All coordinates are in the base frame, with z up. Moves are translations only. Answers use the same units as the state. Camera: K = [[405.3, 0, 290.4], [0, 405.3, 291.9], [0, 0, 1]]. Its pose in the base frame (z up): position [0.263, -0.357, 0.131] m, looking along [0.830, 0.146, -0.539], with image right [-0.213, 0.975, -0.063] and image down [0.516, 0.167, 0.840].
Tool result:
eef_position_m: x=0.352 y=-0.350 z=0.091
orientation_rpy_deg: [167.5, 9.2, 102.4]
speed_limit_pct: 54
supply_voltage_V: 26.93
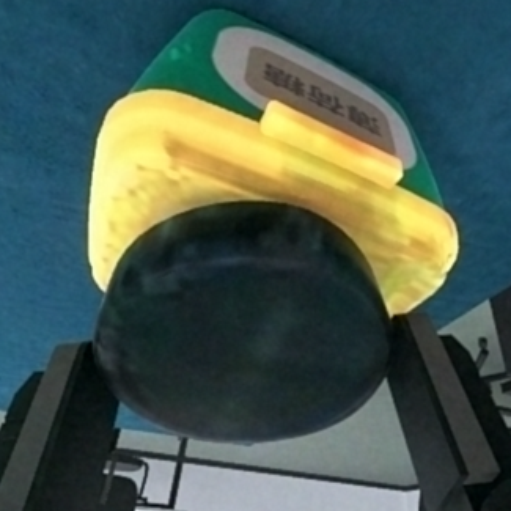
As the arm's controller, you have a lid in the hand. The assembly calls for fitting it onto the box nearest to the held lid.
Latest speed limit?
54%
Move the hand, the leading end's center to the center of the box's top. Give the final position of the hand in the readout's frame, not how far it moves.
x=0.355 y=-0.349 z=0.078
